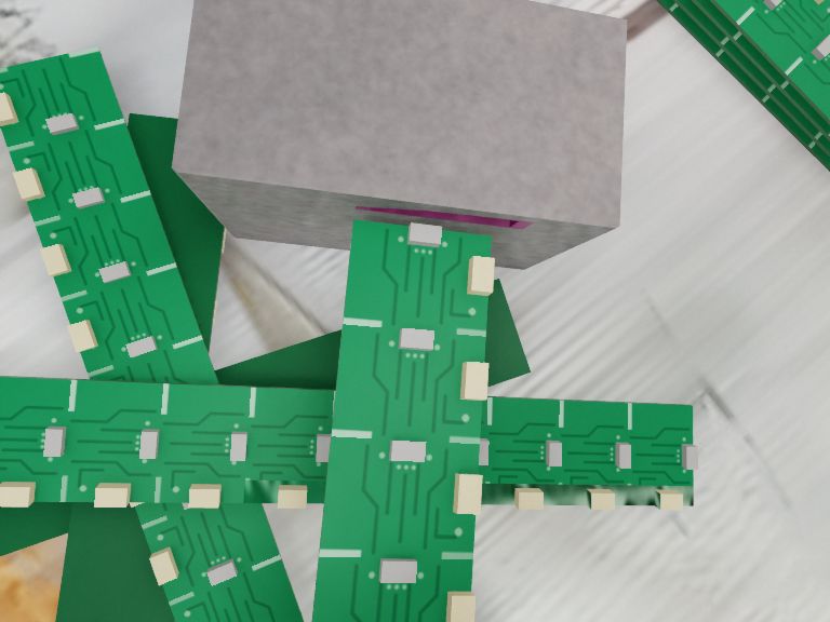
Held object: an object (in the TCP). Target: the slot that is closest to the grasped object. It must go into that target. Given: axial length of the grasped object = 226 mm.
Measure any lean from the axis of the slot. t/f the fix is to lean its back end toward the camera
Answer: false
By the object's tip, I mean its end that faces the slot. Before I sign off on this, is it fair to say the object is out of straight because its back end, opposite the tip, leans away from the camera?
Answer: No
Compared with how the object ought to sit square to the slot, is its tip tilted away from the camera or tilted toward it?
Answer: Away from the camera
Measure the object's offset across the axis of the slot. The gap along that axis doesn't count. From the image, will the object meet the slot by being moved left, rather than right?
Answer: No
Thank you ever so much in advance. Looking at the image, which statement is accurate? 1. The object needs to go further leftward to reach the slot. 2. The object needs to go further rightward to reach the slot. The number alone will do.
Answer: 2
